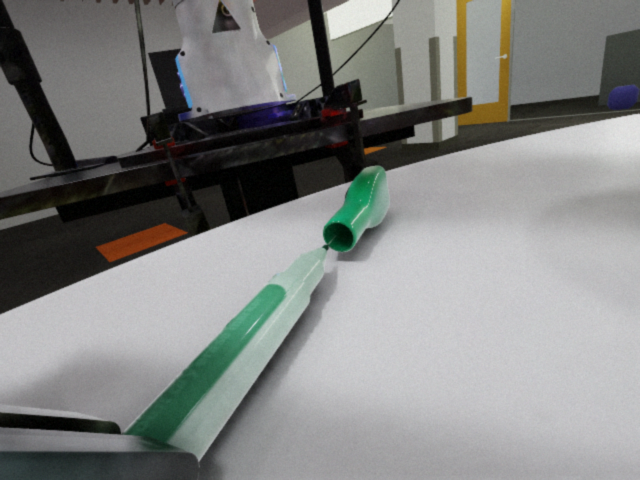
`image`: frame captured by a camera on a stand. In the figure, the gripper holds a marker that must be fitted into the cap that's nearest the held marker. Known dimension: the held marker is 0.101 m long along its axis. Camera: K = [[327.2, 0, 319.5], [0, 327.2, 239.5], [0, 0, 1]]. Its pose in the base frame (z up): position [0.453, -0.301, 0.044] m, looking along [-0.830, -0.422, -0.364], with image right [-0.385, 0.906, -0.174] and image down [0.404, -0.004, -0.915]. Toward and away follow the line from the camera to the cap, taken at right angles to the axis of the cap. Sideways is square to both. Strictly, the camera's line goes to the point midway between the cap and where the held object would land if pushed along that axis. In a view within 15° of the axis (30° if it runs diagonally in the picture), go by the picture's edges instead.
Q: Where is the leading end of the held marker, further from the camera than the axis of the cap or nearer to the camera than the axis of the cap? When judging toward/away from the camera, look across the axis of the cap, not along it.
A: Further
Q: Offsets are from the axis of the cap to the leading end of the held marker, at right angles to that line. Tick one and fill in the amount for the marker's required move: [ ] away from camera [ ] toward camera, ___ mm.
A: Toward camera, 2.6 mm
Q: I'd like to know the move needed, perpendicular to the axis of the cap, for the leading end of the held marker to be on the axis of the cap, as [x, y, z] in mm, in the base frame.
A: [0.0, 2.5, 1.2]
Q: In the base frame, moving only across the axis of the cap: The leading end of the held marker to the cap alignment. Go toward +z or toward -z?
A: +z
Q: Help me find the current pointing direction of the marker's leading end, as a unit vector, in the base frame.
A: [-1.00, -0.01, 0.02]
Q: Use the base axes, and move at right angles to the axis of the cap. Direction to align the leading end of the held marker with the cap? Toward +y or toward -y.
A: +y
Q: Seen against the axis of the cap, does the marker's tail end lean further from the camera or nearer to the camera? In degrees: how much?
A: Nearer, 1 deg
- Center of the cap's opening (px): [338, 236]
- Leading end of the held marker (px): [328, 244]
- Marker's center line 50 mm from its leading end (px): [221, 374]
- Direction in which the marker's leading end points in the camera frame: [0.38, -0.42, 0.83]
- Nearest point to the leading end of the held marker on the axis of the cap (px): [335, 240]
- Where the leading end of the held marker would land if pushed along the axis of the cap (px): [331, 240]
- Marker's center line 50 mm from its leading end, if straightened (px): [222, 379]
